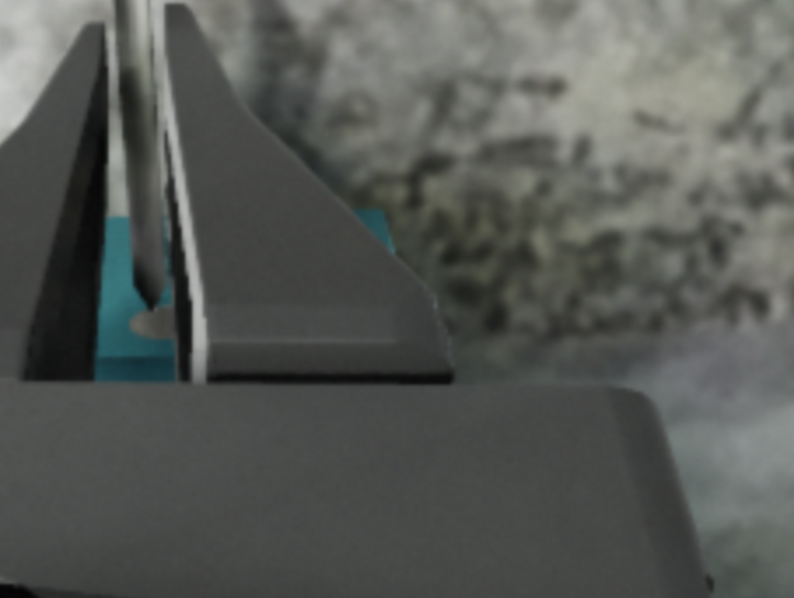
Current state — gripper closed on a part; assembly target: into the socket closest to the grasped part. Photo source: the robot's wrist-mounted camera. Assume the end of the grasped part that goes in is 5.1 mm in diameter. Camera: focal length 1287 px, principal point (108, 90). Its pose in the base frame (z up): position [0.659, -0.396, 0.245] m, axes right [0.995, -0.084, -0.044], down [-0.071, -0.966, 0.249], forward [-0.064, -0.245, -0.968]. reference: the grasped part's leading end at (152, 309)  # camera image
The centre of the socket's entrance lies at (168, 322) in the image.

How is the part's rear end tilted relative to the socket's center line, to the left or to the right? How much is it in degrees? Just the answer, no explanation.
0°
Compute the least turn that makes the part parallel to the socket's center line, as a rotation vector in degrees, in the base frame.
[-15, 0, 1]
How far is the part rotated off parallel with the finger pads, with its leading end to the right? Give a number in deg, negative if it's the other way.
3
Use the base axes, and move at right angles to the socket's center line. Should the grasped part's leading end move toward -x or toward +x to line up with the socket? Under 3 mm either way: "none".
none
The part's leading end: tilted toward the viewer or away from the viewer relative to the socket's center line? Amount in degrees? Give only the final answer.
Away, 15°
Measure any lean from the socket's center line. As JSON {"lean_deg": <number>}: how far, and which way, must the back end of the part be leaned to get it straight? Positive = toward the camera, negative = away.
{"lean_deg": -15}
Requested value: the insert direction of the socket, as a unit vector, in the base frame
[-0.01, -1.00, 0.00]
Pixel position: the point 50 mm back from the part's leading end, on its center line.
(132, 13)
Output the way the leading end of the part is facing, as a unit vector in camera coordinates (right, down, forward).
[0.07, 0.87, 0.50]
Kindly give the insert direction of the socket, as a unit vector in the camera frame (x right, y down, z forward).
[0.08, 0.97, 0.25]
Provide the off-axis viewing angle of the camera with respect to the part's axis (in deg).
51°
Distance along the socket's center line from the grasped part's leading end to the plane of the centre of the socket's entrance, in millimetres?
2.1 mm
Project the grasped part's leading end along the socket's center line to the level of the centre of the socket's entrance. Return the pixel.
(153, 321)
